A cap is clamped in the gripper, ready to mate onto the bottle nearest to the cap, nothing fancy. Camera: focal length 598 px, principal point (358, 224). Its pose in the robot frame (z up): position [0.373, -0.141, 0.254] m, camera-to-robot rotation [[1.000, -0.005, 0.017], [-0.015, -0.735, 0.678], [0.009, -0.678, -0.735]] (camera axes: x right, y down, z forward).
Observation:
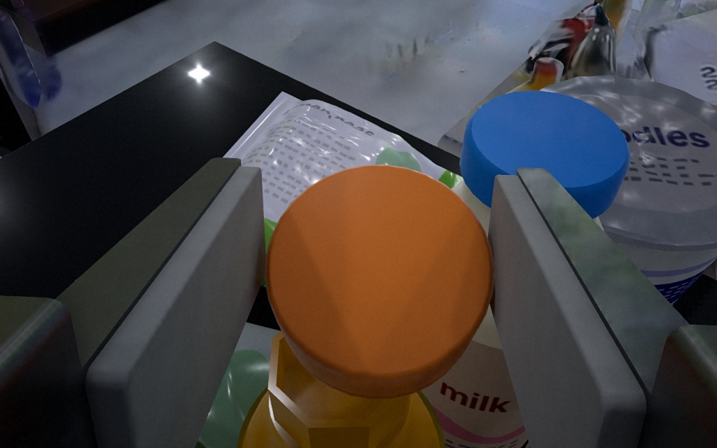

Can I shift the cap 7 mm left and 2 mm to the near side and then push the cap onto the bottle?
No. Swing the cap's upper end 19.0° to the far side, pivoting on its leading end. Then make that move, and guide it straight on.

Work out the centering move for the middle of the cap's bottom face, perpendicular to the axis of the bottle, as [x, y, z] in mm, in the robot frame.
[-6.7, -1.9, 0.0]

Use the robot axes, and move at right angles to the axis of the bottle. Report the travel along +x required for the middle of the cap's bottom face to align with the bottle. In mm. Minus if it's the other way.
-7

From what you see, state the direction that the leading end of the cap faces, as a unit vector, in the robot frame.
[0.03, 0.33, -0.95]

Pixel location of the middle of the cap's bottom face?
(377, 298)

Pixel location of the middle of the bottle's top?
(338, 361)

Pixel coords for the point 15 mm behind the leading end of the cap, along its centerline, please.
(378, 268)

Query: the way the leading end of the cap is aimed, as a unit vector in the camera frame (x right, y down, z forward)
[0.02, 0.40, 0.92]

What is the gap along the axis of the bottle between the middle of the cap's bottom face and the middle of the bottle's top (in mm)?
17 mm

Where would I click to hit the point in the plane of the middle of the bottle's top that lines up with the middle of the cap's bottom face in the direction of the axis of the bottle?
(374, 352)
